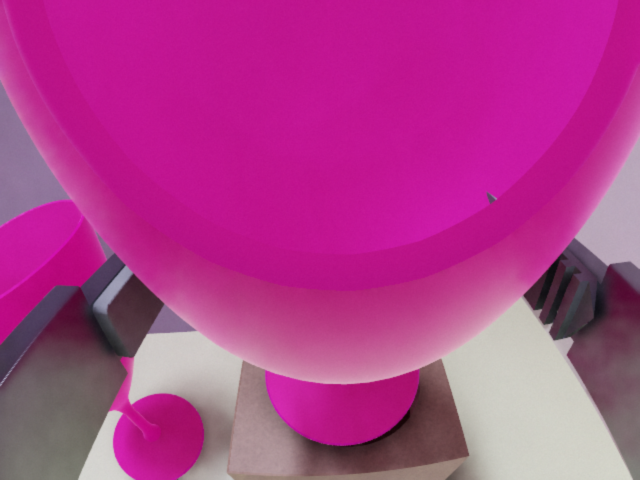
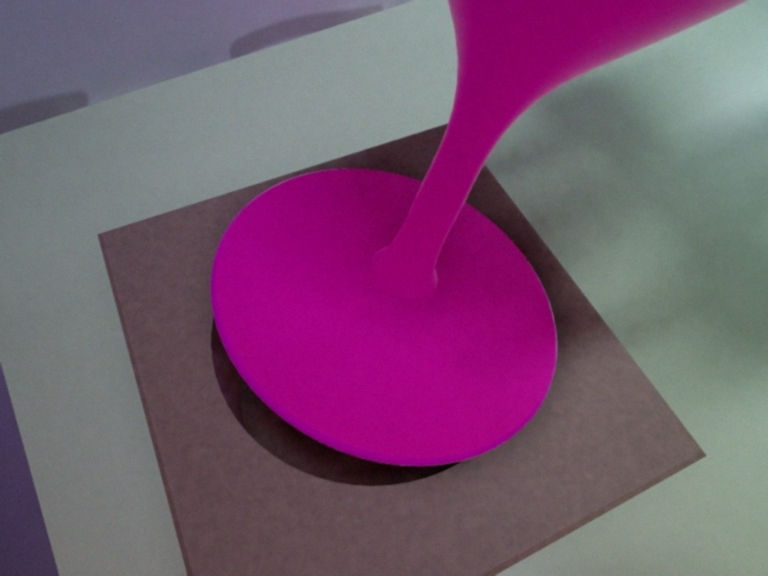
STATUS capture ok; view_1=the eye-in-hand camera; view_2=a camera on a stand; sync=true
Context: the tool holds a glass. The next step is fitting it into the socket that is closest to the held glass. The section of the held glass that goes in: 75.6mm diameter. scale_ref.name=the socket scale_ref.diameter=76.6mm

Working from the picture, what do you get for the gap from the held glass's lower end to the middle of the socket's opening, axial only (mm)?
15.8
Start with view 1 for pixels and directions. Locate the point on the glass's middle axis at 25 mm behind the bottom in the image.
(342, 352)
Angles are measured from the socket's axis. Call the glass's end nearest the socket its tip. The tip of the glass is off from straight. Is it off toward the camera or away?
away
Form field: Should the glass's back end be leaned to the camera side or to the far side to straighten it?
The back end should be leaned 15° to the far side.
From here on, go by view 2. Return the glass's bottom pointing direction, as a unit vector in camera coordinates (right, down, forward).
[-0.27, 0.59, 0.76]
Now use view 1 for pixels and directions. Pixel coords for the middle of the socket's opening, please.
(348, 380)
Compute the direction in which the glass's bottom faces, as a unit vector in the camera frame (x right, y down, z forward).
[0.06, 0.65, 0.76]
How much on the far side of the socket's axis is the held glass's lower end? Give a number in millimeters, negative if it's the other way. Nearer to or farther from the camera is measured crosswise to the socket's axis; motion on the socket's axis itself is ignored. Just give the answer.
-3.3
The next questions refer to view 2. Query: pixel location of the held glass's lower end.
(393, 294)
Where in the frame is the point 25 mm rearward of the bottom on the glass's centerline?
(433, 213)
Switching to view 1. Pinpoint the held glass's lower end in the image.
(342, 369)
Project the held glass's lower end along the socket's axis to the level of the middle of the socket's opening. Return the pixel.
(342, 385)
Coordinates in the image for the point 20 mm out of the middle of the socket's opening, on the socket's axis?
(348, 359)
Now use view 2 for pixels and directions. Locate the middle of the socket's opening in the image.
(373, 321)
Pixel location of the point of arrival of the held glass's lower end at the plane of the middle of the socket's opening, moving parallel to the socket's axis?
(390, 327)
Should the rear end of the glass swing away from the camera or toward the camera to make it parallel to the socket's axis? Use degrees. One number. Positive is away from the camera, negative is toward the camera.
-7
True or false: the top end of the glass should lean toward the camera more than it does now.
True
